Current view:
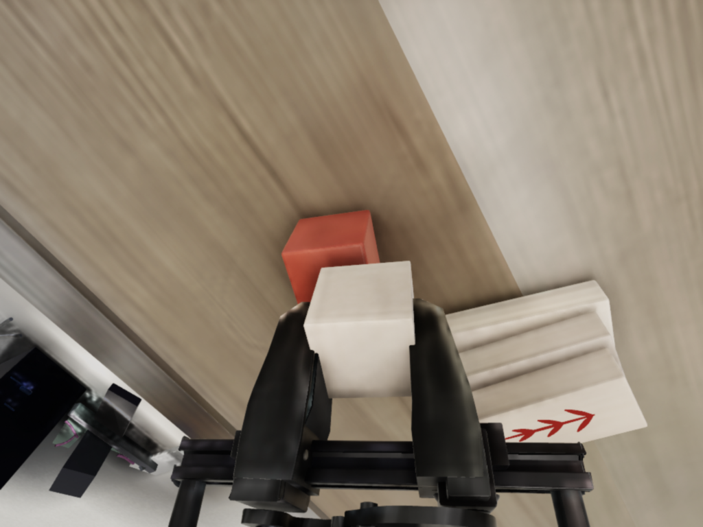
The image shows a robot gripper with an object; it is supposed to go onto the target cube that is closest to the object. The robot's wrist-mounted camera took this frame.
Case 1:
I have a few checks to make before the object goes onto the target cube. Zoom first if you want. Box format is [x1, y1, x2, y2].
[220, 70, 560, 410]
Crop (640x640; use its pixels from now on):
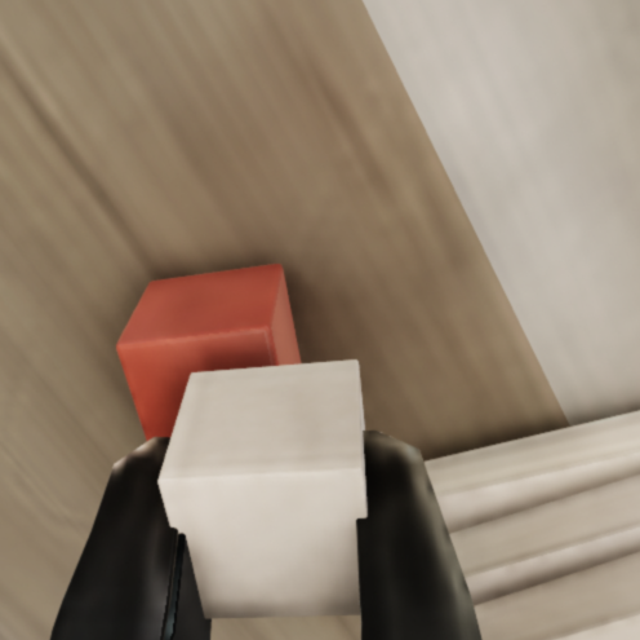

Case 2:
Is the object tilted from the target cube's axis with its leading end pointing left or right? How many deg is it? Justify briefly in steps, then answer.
Leading end at x=283, y=433
20 mm back along its center line: x=275, y=511
If it were straight, that would be at x=273, y=510
The difference has a component of 2.4 px right
At about 6.47 px/mm, that's 2.4 / 6.47 = 0.4 mm
Its rear end leans asin(0.4 / 20) = 1° that way, so its leading end points left
Answer: left, 1 degree

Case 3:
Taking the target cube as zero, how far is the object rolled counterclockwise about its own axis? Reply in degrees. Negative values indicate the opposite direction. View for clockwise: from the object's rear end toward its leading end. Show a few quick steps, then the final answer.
Across its leading end, its midline runs from x=205, y=438 to x=365, y=428
Matched to the target cube, that would run from x=206, y=441 to x=364, y=425
So it's rolled about 3° clockwise
Answer: -3

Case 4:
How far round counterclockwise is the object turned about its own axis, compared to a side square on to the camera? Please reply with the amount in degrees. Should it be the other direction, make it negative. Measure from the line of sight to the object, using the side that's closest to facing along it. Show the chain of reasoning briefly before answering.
Across its leading end, its midline runs from x=205, y=438 to x=365, y=428
Square to the camera, that would run from x=204, y=424 to x=364, y=442
So it's rolled about 12° counterclockwise
Answer: 12

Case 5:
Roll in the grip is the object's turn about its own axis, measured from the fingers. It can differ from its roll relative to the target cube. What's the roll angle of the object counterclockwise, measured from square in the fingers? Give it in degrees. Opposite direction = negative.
1

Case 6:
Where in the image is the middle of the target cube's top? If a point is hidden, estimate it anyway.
x=207, y=402

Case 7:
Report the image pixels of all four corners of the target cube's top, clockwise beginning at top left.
x=112, y=345, x=269, y=325, x=297, y=456, x=153, y=468

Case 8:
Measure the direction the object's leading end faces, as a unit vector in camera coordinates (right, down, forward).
[0.10, -0.52, 0.85]

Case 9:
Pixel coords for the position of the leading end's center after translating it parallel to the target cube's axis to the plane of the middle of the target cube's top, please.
x=286, y=409

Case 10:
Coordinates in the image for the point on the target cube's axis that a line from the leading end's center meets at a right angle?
x=200, y=425
